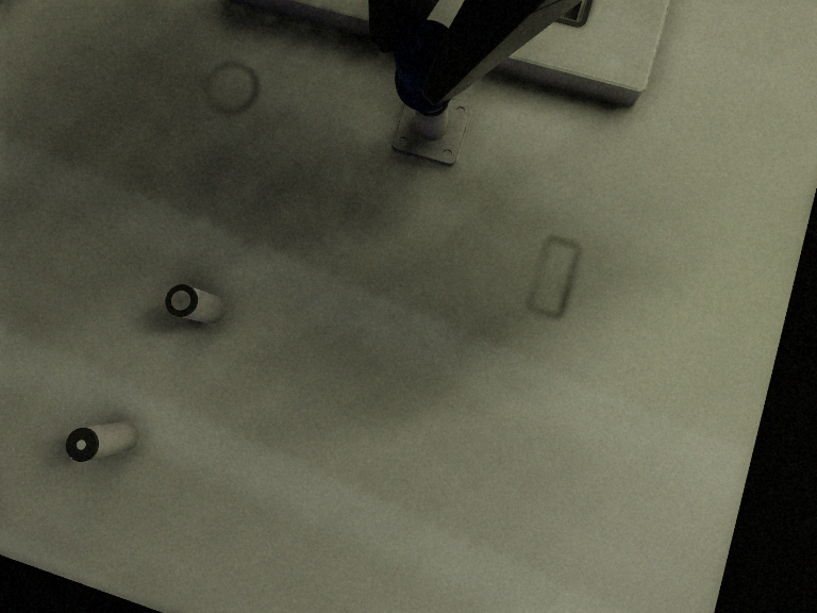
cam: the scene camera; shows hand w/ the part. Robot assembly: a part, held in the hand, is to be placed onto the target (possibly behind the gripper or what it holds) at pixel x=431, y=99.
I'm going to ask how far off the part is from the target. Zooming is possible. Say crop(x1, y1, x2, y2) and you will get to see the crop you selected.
crop(350, 0, 510, 160)
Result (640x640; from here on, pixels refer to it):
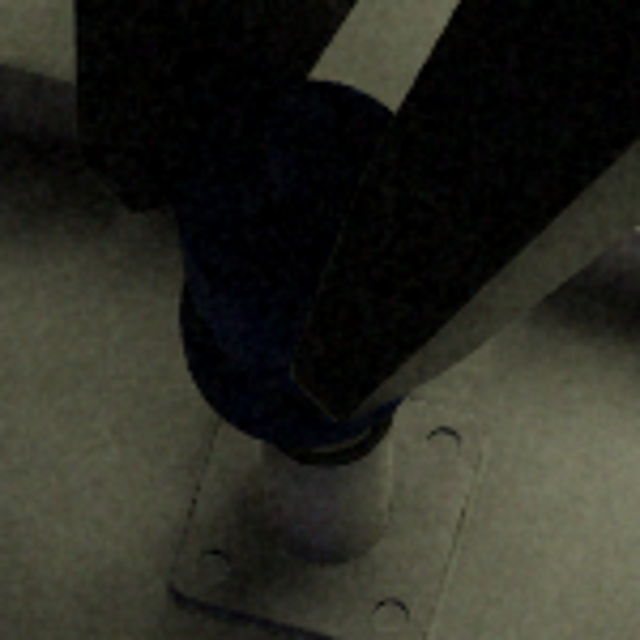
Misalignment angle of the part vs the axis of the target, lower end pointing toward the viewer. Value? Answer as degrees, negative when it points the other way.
-1
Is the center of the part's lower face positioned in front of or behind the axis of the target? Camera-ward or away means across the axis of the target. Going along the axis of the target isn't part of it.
Behind
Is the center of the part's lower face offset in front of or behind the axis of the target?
Behind
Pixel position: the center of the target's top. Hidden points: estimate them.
(326, 396)
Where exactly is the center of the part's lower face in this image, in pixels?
(305, 332)
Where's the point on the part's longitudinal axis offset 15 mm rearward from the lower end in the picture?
(302, 192)
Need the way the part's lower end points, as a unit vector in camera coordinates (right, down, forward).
[0.04, 0.10, 0.99]
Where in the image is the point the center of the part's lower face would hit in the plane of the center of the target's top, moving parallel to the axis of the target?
(306, 376)
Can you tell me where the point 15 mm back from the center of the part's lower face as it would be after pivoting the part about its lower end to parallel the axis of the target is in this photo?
(301, 187)
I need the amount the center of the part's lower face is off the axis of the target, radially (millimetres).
1.8 mm
